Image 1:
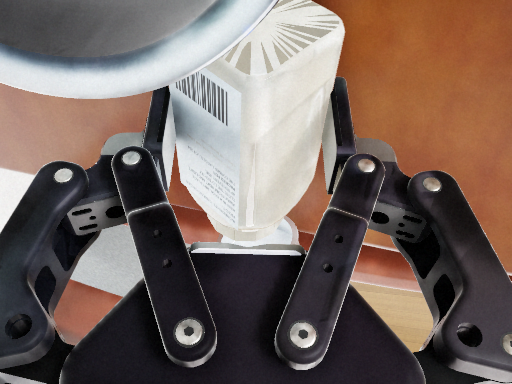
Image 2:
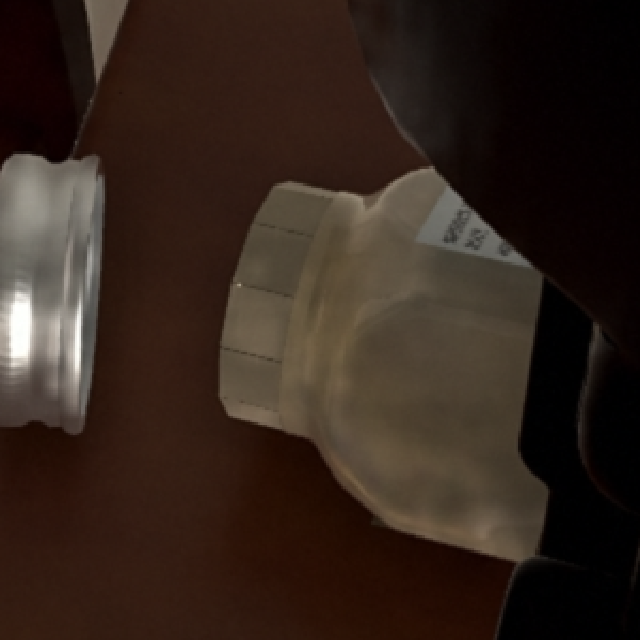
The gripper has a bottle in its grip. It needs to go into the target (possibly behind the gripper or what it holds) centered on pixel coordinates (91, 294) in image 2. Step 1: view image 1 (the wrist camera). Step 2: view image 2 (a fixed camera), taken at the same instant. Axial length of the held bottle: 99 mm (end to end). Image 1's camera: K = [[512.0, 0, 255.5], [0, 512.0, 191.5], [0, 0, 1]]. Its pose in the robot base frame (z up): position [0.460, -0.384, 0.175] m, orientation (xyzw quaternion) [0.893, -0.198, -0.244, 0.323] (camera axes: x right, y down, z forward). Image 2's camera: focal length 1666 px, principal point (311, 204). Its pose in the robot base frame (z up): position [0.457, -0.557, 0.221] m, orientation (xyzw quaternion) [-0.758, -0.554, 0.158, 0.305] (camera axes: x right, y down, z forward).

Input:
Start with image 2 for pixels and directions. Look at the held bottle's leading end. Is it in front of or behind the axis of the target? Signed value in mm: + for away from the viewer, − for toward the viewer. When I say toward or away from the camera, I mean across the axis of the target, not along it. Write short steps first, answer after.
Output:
Image 2: leading end at (259, 297), target at (91, 294)
Image 1: leading end at (245, 208), target at (256, 238)
Let g be the gap along the axis, d the offset away from image 2's camera, and s the offset downward in image 2
s ≈ -1.1 mm
In image 2 it looks 24.2 mm out along the axis: 1.0 g + 0.06 d = 24.2
In image 1 it looks 14.3 mm out along the axis: 0.7 g + 0.71 d + 0.08 s = 14.3
Solving: g = 24.4 mm, d = -3.8 mm
Final answer: -3.8
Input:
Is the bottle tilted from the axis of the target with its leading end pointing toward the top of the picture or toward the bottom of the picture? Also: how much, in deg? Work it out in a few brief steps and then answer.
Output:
Leading end at (259, 297)
30 mm back along its center line: (459, 345)
If it were straight, that would be at (463, 310)
The difference has a component of 34.1 px toward the bottom of the picture
At about 6.95 px/mm, that's 34.1 / 6.95 = 4.9 mm
Its rear end leans asin(4.9 / 30) = 9° that way, so its leading end points toward the top of the picture
Final answer: 9° up
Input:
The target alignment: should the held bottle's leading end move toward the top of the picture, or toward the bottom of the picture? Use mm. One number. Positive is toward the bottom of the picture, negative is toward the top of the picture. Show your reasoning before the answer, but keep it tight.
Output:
Leading end at (259, 297), target at (91, 294)
Gap along the axis ≈ 24.5 mm
Pushed straight in, it lands at (90, 286)
Its miss has a component of 7.5 px toward the top of the picture
Scale that way ≈ 6.87 px/mm
Offset = 7.5 / 6.87 = 1.1 mm
Final answer: +1.1
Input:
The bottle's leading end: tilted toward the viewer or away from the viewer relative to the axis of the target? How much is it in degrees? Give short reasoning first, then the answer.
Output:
If it were straight, the bottle would be seen about 92° from end-on
It's seen about 76° from end-on
Its rear end leans 92 - 76 = 16° toward the viewer, so its leading end points away from the viewer
Final answer: 16° away
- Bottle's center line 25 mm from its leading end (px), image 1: (247, 174)
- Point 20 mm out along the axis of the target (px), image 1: (247, 209)
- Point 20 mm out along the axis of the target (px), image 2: (227, 303)
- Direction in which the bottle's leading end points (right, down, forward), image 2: [-0.95, -0.21, 0.22]
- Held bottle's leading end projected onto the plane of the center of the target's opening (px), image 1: (256, 245)
